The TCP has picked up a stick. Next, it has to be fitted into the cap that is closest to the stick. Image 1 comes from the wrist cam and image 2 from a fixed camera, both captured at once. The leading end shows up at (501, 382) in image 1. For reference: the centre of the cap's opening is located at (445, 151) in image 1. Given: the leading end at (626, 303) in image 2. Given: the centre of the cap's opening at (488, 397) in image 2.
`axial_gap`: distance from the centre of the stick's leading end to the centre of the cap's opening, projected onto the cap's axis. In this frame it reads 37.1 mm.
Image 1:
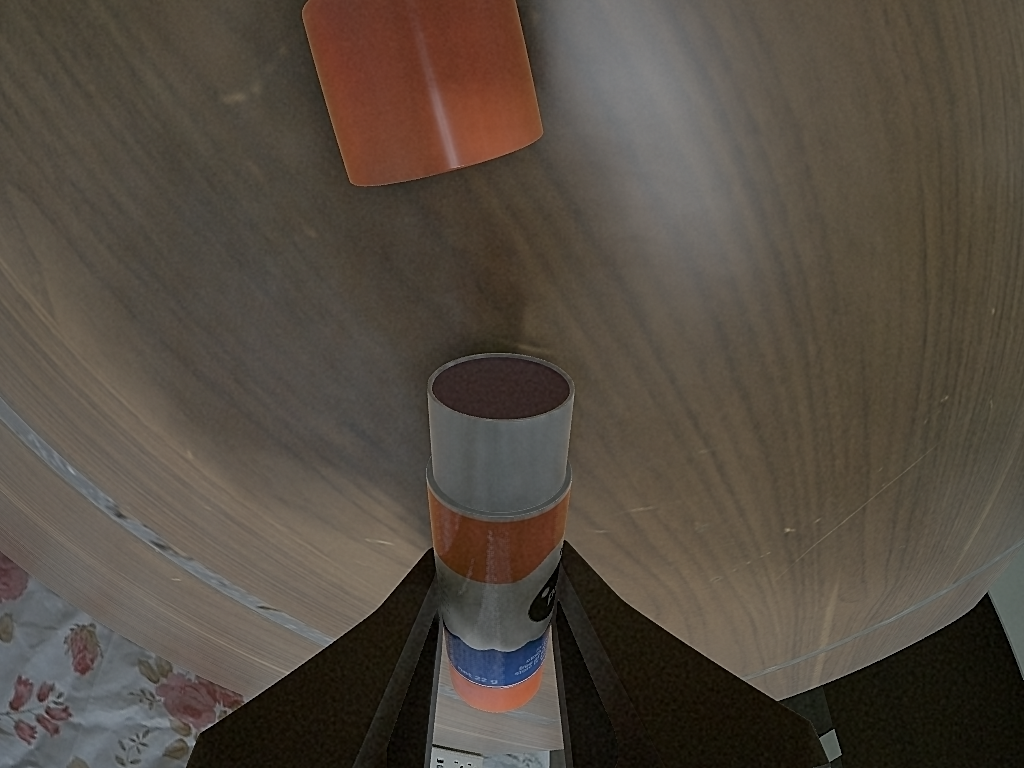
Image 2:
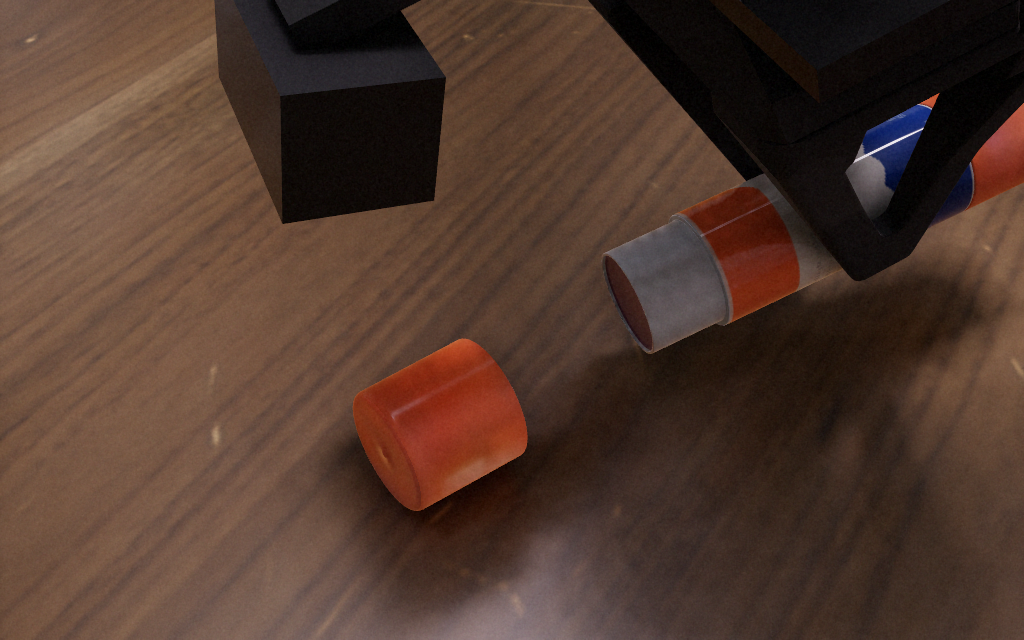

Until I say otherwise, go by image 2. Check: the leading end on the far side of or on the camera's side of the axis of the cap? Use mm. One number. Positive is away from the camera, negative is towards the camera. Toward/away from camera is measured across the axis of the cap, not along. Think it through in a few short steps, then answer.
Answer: Image 2: leading end at (626, 303), cap at (488, 397)
Image 1: leading end at (501, 382), cap at (445, 151)
Let g be the gap along the axis, d the offset away from image 2's camera, and s the offset downward in image 2
s ≈ -3.7 mm
In image 2 it looks 36.1 mm out along the axis: 0.93 g - 0.37 d = 36.1
In image 1 it looks -0.6 mm across the axis (right is positive): 0.7 d - 0.71 s = -0.6
Solving: g = 37.0 mm, d = -4.6 mm
Final answer: -4.6
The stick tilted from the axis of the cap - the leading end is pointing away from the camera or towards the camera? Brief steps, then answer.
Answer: Leading end at (626, 303)
50 mm back along its center line: (825, 210)
If it were straight, that would be at (788, 217)
The difference has a component of 43.0 px towards the camera
At about 2.9 px/mm, that's 43.0 / 2.9 = 14.8 mm
Its back end leans asin(14.8 / 50) = 17° that way, so its leading end points away from the camera
Final answer: away
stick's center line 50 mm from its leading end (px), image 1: (497, 579)
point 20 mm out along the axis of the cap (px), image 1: (476, 274)
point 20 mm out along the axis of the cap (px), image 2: (564, 356)
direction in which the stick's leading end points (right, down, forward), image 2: [-0.90, 0.42, -0.13]
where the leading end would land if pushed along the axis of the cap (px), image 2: (487, 377)
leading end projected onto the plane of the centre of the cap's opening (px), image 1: (442, 159)
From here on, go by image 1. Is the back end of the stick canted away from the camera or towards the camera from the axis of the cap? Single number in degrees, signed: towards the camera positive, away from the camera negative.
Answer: 10
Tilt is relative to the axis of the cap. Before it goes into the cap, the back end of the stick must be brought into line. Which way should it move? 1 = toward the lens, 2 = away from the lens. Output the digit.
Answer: 2
